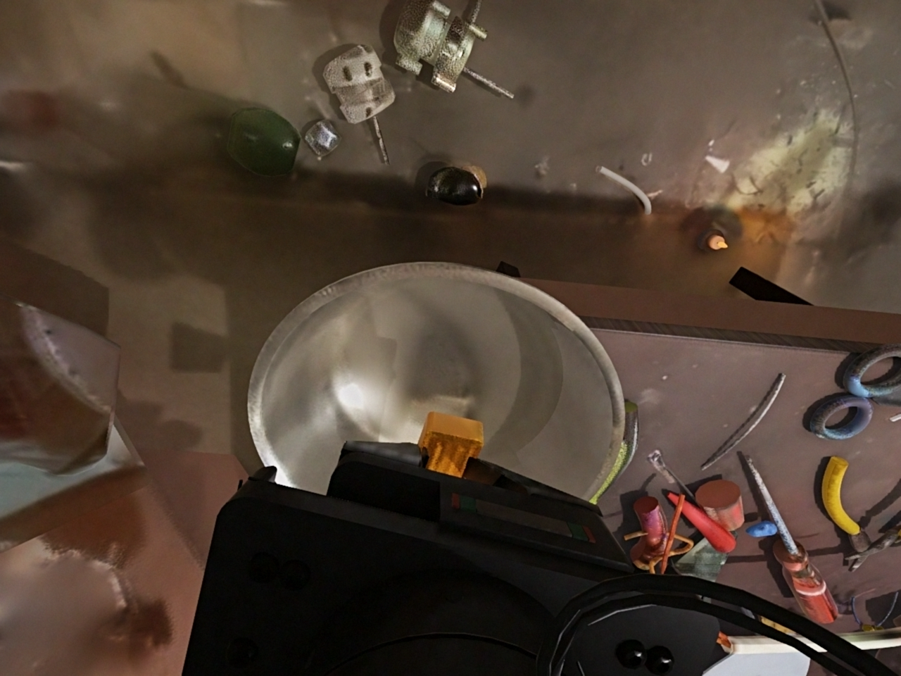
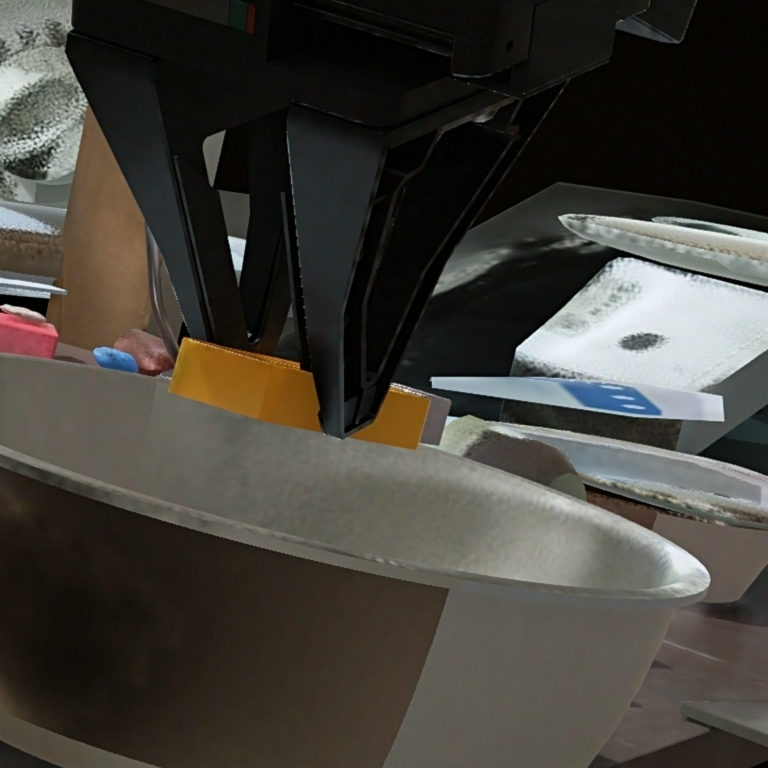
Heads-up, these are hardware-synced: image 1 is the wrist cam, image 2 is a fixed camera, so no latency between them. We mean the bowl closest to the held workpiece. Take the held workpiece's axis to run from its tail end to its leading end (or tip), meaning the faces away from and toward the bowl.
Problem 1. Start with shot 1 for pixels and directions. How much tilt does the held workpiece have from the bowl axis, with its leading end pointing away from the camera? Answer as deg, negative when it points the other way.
-5.3
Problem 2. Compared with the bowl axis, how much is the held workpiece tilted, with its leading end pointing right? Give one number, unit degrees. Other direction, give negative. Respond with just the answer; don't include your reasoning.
+0.4
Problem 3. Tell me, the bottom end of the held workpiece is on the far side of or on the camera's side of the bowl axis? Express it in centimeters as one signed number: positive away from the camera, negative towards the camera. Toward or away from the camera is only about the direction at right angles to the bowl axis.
+1.62
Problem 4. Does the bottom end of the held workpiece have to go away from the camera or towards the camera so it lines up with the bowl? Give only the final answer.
Towards
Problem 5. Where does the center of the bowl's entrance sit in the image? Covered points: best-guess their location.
[434, 440]
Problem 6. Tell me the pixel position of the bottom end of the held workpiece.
[431, 477]
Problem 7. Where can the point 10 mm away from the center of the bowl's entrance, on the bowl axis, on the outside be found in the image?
[433, 456]
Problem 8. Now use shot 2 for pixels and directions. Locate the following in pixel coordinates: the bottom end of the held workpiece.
[321, 426]
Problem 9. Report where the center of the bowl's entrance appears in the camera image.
[285, 467]
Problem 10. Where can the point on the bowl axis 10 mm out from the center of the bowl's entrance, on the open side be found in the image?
[297, 417]
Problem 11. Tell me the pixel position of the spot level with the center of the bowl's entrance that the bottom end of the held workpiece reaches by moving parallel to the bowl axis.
[313, 462]
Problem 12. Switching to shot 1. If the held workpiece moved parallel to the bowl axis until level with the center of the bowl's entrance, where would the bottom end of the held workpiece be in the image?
[432, 466]
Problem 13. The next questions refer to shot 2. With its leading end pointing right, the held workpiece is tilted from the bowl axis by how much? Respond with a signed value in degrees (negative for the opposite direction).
-2.0
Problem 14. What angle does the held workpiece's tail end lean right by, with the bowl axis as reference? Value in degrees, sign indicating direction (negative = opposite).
+2.0
